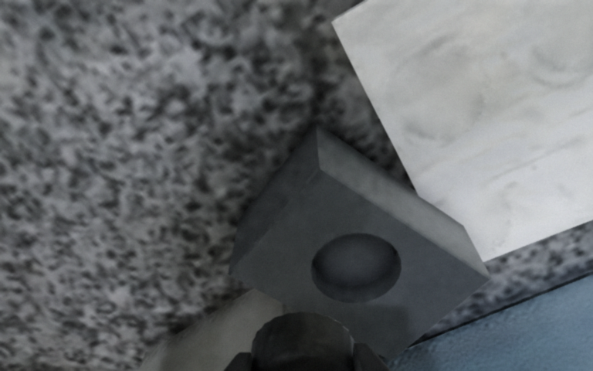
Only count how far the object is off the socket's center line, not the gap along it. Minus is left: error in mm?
-16.1 mm

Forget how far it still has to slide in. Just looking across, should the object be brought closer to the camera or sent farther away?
farther away

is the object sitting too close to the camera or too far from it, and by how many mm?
too close to the camera, 1.8 mm

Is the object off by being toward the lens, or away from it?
Toward the lens, 1.8 mm.
